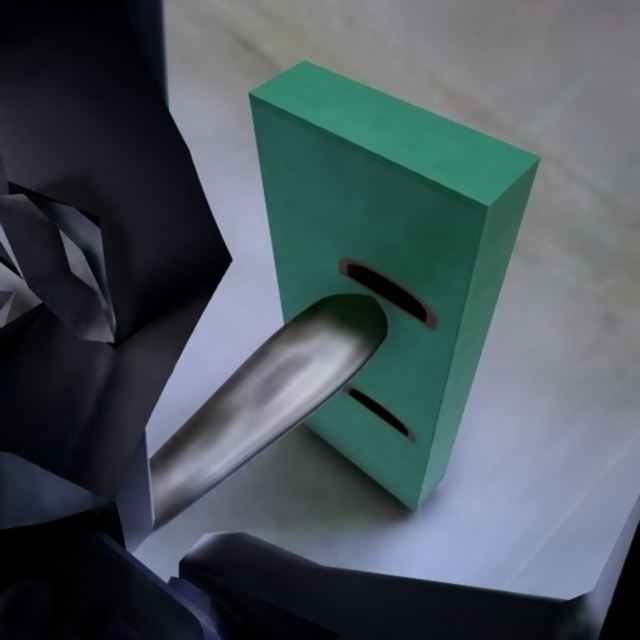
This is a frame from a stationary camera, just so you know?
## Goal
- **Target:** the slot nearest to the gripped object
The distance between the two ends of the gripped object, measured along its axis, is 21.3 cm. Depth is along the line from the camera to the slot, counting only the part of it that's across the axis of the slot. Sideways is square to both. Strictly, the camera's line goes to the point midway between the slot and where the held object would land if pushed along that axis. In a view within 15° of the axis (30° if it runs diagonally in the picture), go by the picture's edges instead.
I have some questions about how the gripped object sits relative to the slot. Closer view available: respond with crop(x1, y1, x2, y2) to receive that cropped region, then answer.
crop(140, 170, 450, 480)
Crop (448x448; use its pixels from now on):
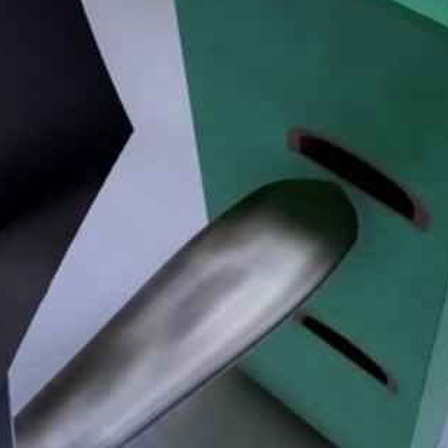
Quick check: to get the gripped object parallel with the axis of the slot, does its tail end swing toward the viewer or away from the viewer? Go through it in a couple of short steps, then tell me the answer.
If it were straight, the gripped object would be seen about 59° from end-on
It's seen about 50° from end-on
Its tail end leans 59 - 50 = 9° toward the viewer, so its leading end points away from the viewer
=> away
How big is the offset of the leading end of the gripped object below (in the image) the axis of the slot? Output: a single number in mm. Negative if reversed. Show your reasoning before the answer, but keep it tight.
Leading end at [334, 186], slot at [354, 171]
Gap along the axis ≈ 5.1 mm
Pushed straight in, it lands at [353, 168]
Its miss has a component of 2.8 px toward the top of the picture
Scale that way ≈ 5.83 px/mm
Offset = 2.8 / 5.83 = 0.5 mm
=> -0.5
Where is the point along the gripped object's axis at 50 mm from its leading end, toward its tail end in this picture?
[126, 382]
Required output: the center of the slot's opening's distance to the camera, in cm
14.2 cm
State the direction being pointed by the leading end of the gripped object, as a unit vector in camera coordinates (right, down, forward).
[0.61, -0.55, 0.57]
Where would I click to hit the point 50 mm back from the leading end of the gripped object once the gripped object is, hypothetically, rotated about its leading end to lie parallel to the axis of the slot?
[113, 390]
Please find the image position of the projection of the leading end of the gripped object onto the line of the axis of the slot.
[336, 188]
